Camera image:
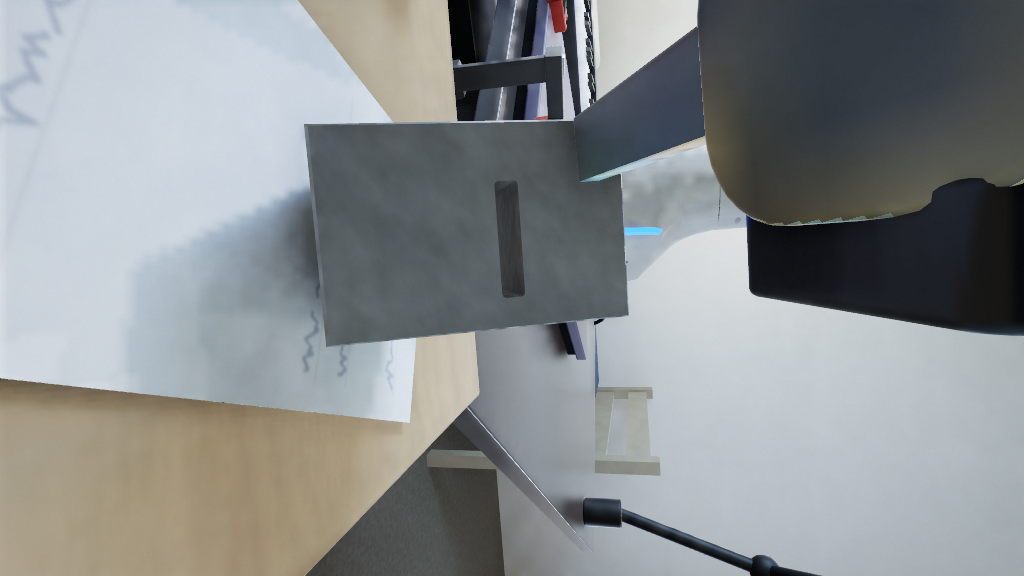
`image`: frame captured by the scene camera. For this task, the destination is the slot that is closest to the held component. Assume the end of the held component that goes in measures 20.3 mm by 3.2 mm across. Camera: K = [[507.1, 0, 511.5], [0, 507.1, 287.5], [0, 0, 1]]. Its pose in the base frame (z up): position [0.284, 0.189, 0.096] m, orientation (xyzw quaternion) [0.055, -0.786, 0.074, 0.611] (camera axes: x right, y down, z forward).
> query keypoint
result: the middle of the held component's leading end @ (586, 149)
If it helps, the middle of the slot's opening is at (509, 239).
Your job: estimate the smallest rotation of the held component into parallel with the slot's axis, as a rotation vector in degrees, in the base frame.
[0, 0, -1]

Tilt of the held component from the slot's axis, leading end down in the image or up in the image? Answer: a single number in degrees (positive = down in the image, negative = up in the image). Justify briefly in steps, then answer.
Leading end at (586, 149)
30 mm back along its center line: (726, 73)
If it were straight, that would be at (726, 69)
The difference has a component of 4.0 px down in the image
At about 13.52 px/mm, that's 4.0 / 13.52 = 0.3 mm
Its rear end leans asin(0.3 / 30) = 1° that way, so its leading end points up in the image
=> -1

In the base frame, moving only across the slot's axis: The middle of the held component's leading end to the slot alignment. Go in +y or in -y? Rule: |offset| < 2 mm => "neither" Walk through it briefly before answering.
Move right ≈ -4.9 mm, along [-0.44, -0.05, 0.90]
Move down in the image ≈ 11.2 mm, along [-0.24, 0.97, -0.06]
y: -4.9 × -0.05 + 11.2 × 0.97 = 11.1 mm
=> +y

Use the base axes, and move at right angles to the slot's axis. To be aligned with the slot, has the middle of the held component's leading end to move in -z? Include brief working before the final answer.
Move right ≈ -4.9 mm, along [-0.44, -0.05, 0.90]
Move down in the image ≈ 11.2 mm, along [-0.24, 0.97, -0.06]
z: -4.9 × 0.9 + 11.2 × -0.06 = -5.1 mm
=> Yes

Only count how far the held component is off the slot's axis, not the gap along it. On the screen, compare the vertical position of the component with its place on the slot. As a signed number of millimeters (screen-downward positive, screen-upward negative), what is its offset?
-11.2 mm

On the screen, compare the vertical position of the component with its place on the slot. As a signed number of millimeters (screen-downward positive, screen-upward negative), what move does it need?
+11.2 mm

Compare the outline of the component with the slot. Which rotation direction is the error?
Counterclockwise

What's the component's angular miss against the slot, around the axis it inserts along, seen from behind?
2 degrees counterclockwise

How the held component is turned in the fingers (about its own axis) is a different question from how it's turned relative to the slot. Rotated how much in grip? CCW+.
+2°

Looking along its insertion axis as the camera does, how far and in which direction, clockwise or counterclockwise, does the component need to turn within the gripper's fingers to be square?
It needs to turn 2° clockwise in the fingers.

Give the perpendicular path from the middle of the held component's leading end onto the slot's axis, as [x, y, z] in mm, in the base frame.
[-0.6, 11.1, -5.1]

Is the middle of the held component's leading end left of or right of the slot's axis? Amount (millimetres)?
Right, 4.9 mm

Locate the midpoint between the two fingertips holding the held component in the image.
(825, 26)

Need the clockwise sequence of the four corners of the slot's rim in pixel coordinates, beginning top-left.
(494, 181), (517, 180), (525, 296), (502, 298)

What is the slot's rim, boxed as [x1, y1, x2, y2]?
[494, 180, 525, 298]

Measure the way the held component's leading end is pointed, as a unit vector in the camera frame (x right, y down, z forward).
[-0.21, -0.07, 0.97]

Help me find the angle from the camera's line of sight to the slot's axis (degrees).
12°

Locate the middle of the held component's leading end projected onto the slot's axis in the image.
(551, 233)

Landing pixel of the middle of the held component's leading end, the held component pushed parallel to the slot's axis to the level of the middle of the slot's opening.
(535, 178)
